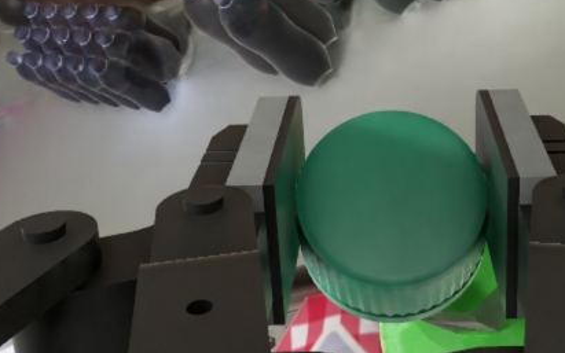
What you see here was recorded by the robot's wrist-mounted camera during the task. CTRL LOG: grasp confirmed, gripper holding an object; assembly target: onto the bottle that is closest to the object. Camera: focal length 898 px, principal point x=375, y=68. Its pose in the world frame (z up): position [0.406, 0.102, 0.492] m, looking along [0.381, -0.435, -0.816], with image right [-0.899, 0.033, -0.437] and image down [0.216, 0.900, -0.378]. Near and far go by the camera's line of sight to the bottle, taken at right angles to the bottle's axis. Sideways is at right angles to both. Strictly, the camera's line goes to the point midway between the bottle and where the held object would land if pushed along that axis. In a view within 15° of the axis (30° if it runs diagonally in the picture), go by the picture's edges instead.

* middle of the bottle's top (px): x=450, y=250
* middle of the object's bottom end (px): x=392, y=231
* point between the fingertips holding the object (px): x=390, y=159
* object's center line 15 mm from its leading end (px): x=391, y=195
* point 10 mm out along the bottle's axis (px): x=428, y=238
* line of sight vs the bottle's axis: 25°
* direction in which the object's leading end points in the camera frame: [0.03, 0.53, 0.85]

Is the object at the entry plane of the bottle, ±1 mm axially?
no
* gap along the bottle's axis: 12.2 mm
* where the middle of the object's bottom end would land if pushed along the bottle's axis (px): x=420, y=246

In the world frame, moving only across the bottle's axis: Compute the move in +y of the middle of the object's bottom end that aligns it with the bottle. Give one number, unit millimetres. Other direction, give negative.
1.5

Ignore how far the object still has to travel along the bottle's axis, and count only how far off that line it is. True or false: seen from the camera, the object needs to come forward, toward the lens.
True

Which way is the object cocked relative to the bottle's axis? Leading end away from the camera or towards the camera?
away

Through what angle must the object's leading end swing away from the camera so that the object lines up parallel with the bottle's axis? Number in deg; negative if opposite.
-17

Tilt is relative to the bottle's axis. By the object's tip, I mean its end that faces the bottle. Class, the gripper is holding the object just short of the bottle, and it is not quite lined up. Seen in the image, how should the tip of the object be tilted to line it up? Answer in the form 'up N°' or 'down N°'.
up 19°

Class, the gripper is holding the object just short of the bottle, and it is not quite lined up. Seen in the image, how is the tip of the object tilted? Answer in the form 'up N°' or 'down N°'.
down 19°

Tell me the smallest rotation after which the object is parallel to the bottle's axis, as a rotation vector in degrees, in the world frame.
[-6, 24, 0]

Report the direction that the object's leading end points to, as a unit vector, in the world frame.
[0.41, 0.11, -0.90]

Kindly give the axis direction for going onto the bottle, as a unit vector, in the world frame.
[0.00, 0.00, -1.00]
